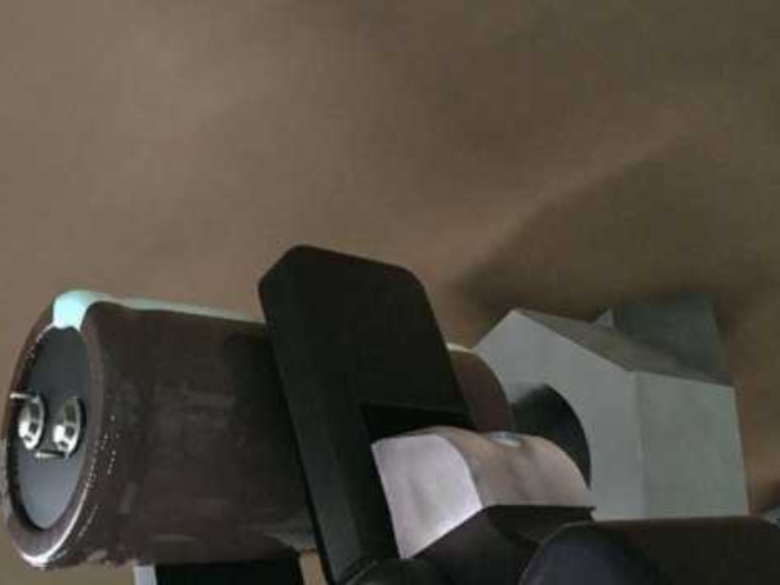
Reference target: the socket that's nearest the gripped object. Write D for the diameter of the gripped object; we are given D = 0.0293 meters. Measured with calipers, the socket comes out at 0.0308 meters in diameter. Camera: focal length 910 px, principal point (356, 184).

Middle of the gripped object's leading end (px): (443, 443)
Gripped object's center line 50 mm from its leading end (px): (134, 428)

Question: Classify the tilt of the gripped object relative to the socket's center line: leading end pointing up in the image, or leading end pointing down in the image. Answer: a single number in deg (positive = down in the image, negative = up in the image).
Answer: -1

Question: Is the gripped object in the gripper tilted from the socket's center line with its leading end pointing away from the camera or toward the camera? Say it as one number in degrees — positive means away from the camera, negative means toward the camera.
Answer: 1
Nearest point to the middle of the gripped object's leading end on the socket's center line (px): (383, 457)

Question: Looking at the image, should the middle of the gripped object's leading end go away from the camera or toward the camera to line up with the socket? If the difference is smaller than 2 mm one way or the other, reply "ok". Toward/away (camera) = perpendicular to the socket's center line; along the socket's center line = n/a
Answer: Away

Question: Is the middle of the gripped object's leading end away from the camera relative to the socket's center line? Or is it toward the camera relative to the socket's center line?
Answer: Toward
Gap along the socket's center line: 32.4 mm
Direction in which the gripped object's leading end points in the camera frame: [0.76, 0.21, 0.61]
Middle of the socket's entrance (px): (520, 465)
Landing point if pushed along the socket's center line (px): (580, 453)
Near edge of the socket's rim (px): (591, 470)
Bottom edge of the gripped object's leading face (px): (440, 549)
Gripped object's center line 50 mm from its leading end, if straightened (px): (132, 420)
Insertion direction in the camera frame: [0.77, 0.22, 0.59]
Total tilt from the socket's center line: 1°
